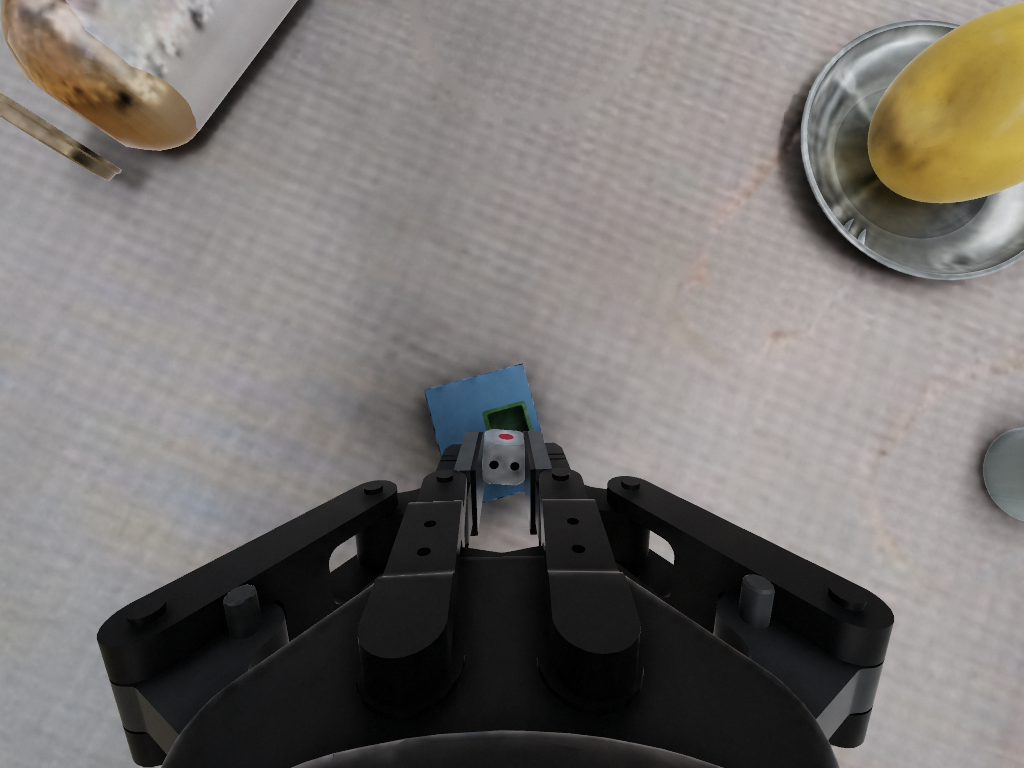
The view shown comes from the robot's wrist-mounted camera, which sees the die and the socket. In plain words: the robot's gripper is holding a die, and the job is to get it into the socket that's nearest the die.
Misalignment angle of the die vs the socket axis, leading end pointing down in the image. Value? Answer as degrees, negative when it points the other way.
-20.1
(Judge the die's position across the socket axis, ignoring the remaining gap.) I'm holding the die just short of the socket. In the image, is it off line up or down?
down
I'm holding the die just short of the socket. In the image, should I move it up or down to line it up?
up
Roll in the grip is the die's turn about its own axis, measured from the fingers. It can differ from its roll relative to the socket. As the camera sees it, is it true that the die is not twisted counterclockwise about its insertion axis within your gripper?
Yes
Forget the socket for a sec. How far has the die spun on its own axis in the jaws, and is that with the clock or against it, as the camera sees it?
6.1 degrees with the clock
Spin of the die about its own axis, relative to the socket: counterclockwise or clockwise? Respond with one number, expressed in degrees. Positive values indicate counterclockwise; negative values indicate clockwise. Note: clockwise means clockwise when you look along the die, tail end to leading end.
-20.3
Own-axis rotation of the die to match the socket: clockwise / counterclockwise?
counterclockwise
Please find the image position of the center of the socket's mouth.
[509, 427]
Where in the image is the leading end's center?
[503, 448]
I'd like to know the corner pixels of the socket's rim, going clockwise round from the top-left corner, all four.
[486, 414], [522, 404], [532, 440], [495, 450]
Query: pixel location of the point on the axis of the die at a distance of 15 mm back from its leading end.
[504, 465]
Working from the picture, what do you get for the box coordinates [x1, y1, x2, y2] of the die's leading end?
[481, 427, 526, 468]
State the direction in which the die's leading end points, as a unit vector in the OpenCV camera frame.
[-0.03, -0.26, 0.96]
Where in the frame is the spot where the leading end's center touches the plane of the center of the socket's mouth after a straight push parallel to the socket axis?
[504, 444]
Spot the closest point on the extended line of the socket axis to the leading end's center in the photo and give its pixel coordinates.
[509, 428]
